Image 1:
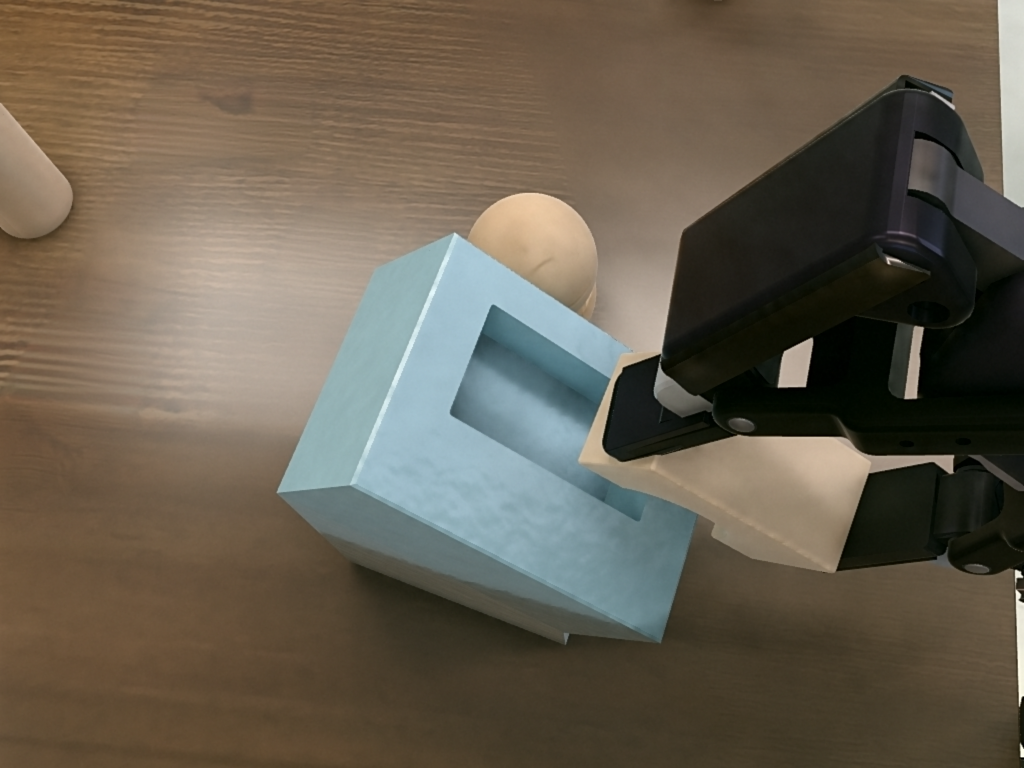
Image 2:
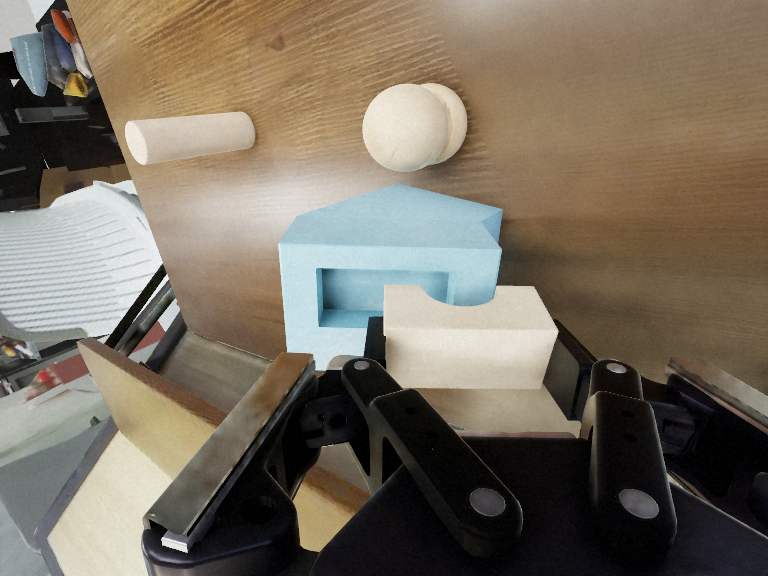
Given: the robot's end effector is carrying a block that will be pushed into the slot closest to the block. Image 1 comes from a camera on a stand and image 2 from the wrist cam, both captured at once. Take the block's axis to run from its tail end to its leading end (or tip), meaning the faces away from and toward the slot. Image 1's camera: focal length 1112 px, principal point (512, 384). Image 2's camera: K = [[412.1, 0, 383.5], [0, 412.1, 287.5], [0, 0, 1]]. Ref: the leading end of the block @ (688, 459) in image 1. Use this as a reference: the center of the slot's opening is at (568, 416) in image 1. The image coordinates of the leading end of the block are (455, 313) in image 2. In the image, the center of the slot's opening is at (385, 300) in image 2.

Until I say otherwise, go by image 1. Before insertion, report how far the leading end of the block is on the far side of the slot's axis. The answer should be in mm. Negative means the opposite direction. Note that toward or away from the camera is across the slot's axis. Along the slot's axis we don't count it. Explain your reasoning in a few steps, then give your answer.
Image 1: leading end at (688, 459), slot at (568, 416)
Image 2: leading end at (455, 313), slot at (385, 300)
Let g be the gap along the axis, d the offset away from image 1's camera, and s the offset downward in image 1
s ≈ 14.3 mm
In image 1 it looks 27.9 mm out along the axis: 0.6 g + 0.8 d - 0.03 s = 27.9
In image 2 it looks 6.1 mm out along the axis: 0.46 g - 0.43 d + 0.78 s = 6.1
Solving: g = 13.0 mm, d = 25.7 mm
Final answer: 25.7

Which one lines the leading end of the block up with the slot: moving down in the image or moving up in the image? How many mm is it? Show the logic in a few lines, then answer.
Leading end at (688, 459), slot at (568, 416)
Gap along the axis ≈ 13.0 mm
Pushed straight in, it lands at (654, 462)
Its miss has a component of 56.5 px down in the image
Scale that way ≈ 3.94 px/mm
Offset = 56.5 / 3.94 = 14.3 mm
Final answer: 14.3 mm up

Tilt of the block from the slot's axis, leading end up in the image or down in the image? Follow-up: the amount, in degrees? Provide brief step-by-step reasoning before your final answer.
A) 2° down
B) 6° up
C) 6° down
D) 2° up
Leading end at (688, 459)
20 mm back along its center line: (742, 463)
If it were straight, that would be at (746, 454)
The difference has a component of 9.1 px down in the image
At about 4.26 px/mm, that's 9.1 / 4.26 = 2.1 mm
Its tail end leans asin(2.1 / 20) = 6° that way, so its leading end points up in the image
Final answer: B

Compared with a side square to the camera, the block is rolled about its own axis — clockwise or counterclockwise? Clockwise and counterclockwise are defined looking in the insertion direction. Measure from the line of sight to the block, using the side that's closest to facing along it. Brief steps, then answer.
Across its leading end, its midline runs from (667, 513) to (707, 406)
Square to the camera, that would run from (683, 518) to (692, 401)
So it's rolled about 21° clockwise
Final answer: clockwise

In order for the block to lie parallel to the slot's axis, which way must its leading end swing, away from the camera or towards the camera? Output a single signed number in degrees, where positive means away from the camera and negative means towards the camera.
-4

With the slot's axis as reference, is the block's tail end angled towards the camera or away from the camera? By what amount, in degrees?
4° towards

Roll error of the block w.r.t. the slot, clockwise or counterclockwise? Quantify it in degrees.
1° counterclockwise

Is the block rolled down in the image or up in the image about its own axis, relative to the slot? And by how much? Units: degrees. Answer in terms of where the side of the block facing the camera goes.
1° down
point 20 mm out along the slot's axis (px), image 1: (619, 408)
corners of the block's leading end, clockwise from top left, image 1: (619, 352), (787, 456), (751, 559), (575, 462)
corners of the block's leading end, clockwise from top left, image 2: (384, 283), (534, 285), (520, 340), (383, 339)
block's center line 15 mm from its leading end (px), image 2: (460, 336)
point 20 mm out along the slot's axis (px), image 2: (385, 322)
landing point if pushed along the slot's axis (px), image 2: (450, 299)
